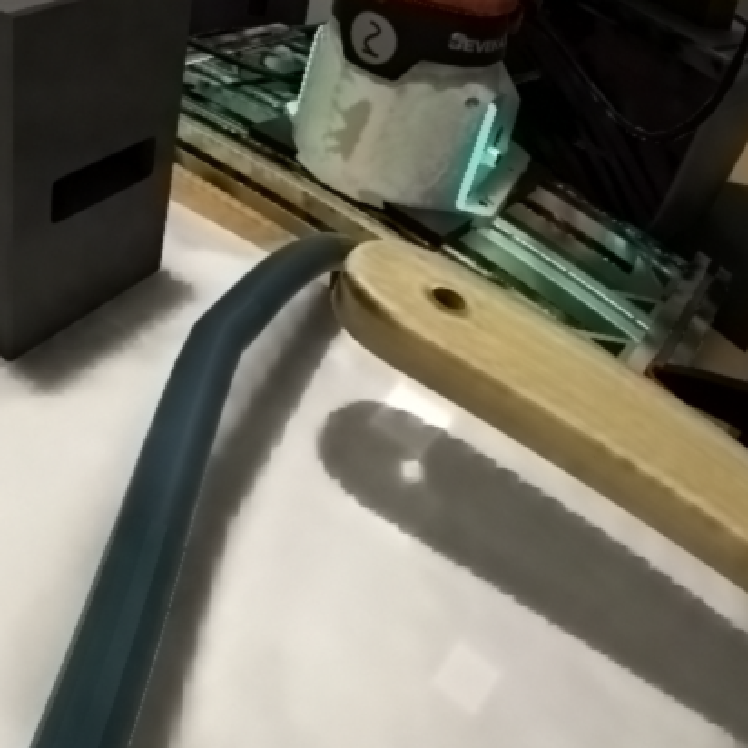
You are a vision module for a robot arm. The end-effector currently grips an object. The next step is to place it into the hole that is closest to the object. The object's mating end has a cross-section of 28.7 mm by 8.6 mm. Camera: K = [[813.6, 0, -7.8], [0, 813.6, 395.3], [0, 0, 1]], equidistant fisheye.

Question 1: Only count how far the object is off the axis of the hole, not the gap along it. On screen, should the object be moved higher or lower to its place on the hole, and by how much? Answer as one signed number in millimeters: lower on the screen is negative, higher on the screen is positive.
-5.6 mm

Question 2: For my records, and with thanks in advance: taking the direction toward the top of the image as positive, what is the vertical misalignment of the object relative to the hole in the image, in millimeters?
+5.6 mm

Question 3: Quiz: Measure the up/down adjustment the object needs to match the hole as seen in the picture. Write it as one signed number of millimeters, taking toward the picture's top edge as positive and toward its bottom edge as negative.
-5.6 mm

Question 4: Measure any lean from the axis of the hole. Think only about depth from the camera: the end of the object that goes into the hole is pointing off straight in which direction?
Toward the camera

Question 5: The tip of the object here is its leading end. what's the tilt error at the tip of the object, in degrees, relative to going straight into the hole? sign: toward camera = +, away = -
+4°

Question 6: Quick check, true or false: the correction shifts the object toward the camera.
True

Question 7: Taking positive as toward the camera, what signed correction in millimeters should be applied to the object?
+7.5 mm

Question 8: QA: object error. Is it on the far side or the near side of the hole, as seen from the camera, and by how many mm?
Far side, 7.5 mm
